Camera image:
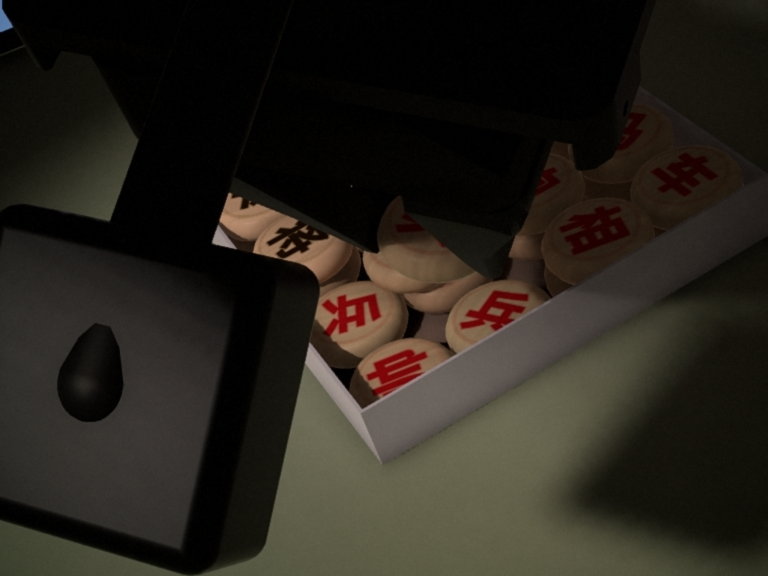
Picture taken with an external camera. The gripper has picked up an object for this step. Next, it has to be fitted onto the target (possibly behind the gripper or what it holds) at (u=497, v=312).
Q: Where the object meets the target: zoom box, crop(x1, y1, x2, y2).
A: crop(320, 120, 660, 460)
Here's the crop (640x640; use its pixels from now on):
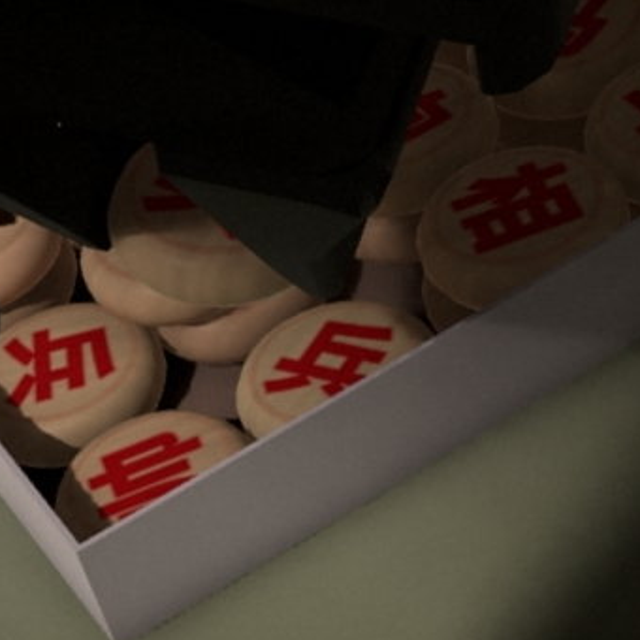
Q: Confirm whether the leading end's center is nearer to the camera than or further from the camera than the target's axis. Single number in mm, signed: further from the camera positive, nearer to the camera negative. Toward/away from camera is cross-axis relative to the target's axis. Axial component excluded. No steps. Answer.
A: -12.2
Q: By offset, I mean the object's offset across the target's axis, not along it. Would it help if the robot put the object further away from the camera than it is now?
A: Yes
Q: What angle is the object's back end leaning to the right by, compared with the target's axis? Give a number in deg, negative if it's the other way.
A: 11
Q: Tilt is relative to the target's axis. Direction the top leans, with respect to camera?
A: Toward the camera.
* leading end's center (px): (226, 237)
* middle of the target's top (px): (333, 362)
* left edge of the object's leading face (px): (118, 258)
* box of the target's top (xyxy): [236, 294, 429, 432]
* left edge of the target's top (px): (238, 394)
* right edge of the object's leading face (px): (333, 216)
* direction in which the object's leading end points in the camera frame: [0.08, 0.70, 0.71]
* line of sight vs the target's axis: 49°
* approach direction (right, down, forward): [0.28, 0.73, 0.62]
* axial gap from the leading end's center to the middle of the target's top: 33.7 mm
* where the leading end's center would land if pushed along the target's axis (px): (298, 442)
